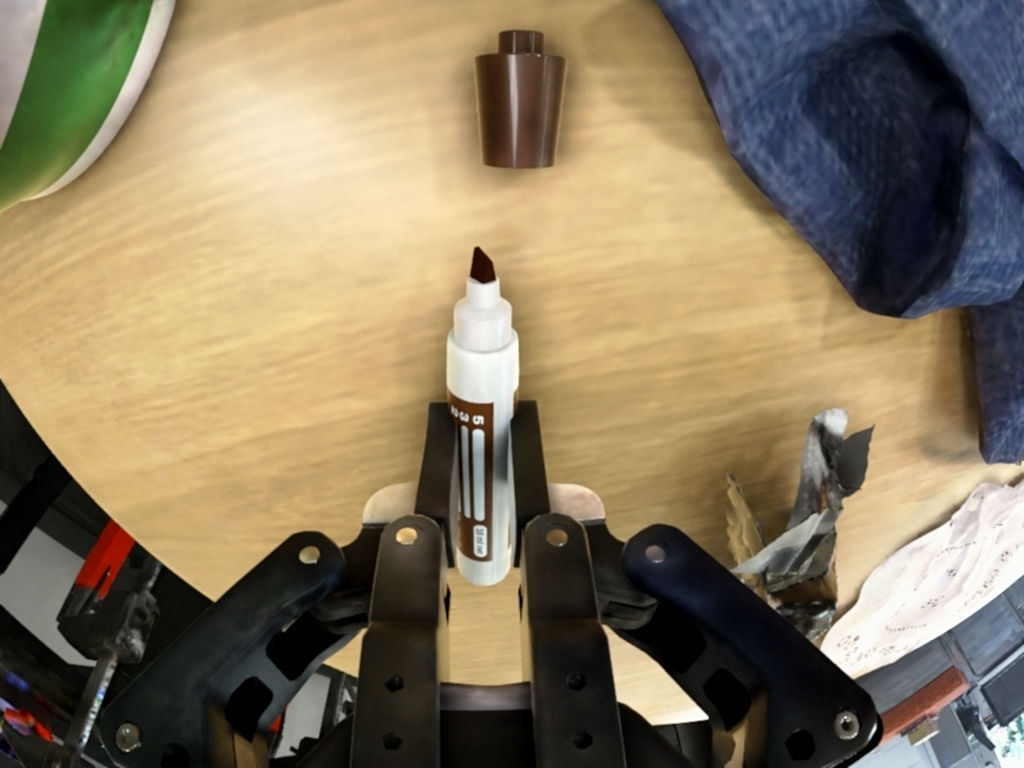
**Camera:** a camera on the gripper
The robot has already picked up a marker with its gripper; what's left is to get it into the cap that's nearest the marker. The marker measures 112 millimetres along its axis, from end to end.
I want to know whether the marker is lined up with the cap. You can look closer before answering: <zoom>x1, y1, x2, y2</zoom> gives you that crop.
<zoom>270, 110, 580, 420</zoom>
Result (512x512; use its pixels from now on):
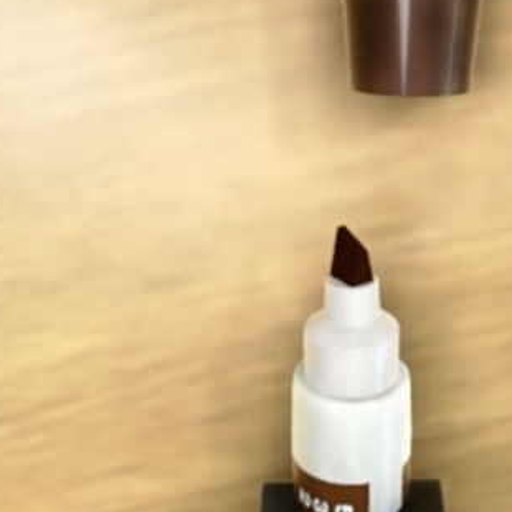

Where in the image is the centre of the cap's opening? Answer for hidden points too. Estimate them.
(410, 89)

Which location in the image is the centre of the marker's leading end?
(349, 229)

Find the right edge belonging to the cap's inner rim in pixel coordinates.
(465, 91)

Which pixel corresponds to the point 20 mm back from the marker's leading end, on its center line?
(349, 367)

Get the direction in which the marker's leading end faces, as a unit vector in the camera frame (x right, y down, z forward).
[0.04, -0.80, -0.60]

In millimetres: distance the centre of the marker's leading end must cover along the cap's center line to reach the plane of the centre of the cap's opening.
16.5 mm

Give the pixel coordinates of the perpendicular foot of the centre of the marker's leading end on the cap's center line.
(407, 211)

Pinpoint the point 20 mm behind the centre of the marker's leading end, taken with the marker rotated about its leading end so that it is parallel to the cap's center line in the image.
(350, 373)

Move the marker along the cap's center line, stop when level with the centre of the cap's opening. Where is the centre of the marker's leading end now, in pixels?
(349, 98)

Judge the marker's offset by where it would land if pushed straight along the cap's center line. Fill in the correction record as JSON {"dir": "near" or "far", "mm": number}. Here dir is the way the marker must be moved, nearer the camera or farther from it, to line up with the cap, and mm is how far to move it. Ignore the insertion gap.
{"dir": "far", "mm": 8.9}

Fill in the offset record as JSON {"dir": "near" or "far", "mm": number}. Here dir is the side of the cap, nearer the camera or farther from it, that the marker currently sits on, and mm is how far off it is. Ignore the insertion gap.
{"dir": "near", "mm": 8.9}

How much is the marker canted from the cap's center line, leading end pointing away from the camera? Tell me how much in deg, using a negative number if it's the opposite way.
-5.0

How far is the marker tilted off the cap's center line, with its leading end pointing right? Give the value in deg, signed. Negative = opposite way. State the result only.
0.9

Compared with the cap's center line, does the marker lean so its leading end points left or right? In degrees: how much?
0.9° right
